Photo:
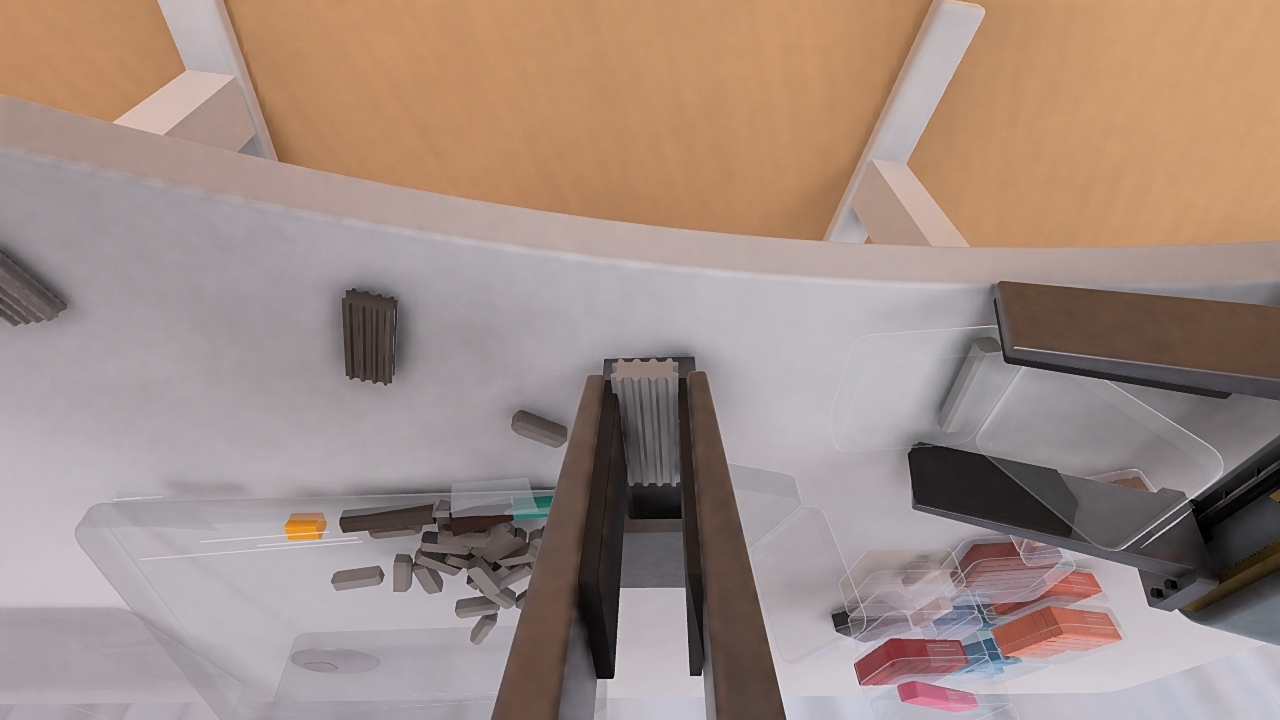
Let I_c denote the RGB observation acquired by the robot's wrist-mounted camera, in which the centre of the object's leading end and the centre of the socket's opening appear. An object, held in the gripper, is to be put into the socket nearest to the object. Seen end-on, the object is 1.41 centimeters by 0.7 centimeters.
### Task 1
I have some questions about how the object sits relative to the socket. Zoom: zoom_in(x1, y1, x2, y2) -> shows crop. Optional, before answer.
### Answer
zoom_in(550, 340, 760, 550)
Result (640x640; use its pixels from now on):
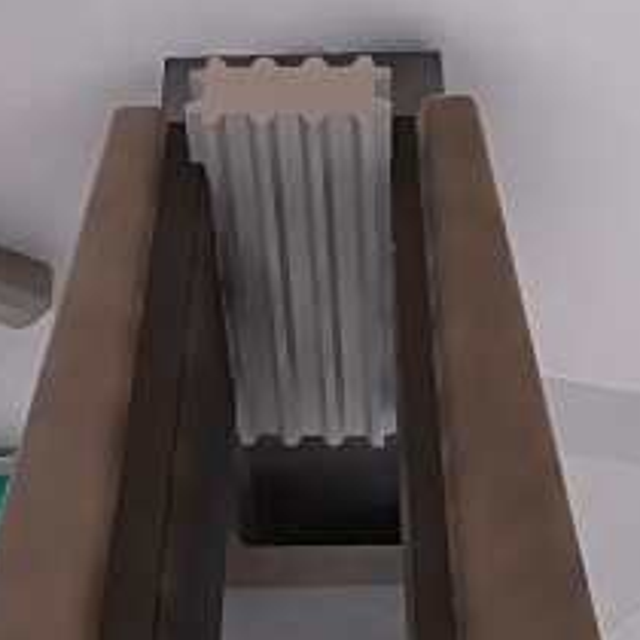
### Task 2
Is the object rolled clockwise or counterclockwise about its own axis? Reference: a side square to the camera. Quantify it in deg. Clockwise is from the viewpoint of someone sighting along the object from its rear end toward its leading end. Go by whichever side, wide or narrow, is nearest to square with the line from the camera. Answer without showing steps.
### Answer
clockwise, 5.9°
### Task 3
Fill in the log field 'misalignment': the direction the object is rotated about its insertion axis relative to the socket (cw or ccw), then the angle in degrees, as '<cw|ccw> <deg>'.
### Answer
cw 2.2
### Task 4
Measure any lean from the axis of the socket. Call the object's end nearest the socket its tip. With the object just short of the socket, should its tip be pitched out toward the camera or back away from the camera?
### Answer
Back away from the camera
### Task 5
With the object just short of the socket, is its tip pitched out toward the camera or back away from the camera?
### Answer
Out toward the camera
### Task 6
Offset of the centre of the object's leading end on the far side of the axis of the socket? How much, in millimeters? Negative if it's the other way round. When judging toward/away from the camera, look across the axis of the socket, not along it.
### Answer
0.0
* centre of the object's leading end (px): (313, 411)
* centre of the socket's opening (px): (324, 494)
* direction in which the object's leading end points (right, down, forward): [0.06, 0.76, 0.65]
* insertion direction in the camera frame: [0.05, 0.68, 0.73]
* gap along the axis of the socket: 14.2 mm
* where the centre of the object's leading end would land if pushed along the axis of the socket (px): (318, 495)
